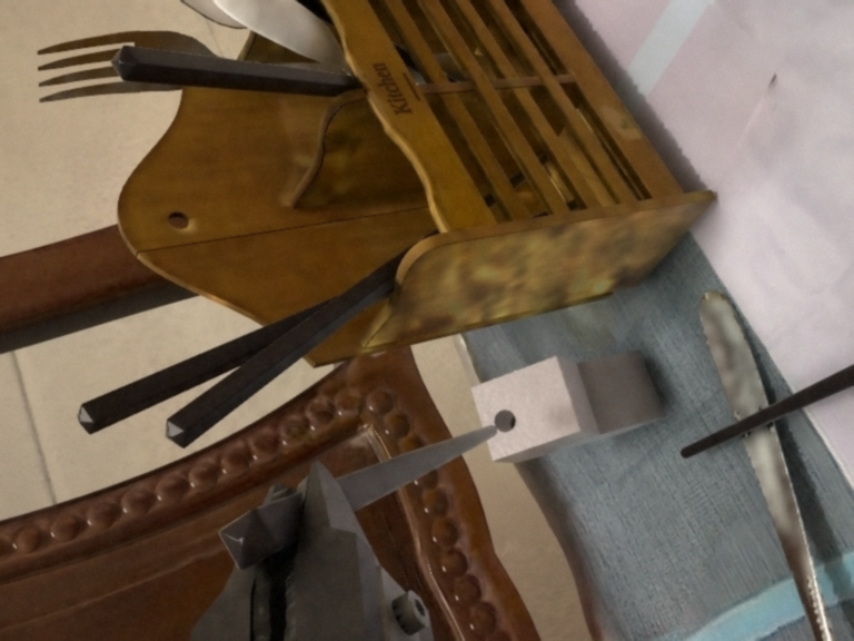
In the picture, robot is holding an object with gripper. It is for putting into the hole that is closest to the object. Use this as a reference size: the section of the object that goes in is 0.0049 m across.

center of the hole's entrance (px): (504, 421)
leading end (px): (491, 430)
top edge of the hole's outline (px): (506, 409)
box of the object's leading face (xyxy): [485, 424, 497, 436]
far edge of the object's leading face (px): (485, 429)
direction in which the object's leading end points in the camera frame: [0.21, 0.04, 0.98]
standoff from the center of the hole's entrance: 27.7 mm
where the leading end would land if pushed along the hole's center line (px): (514, 434)
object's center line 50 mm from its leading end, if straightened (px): (442, 423)
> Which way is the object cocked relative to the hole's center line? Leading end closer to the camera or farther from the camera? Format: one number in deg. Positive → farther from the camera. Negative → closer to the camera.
12
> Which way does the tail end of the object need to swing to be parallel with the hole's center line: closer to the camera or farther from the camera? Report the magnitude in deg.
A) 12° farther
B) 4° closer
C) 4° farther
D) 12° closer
A
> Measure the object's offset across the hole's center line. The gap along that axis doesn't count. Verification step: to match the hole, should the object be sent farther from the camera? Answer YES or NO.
YES
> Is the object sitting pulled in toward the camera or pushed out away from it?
Pulled in toward the camera, 4.9 mm.
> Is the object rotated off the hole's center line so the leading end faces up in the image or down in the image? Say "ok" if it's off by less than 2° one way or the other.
up
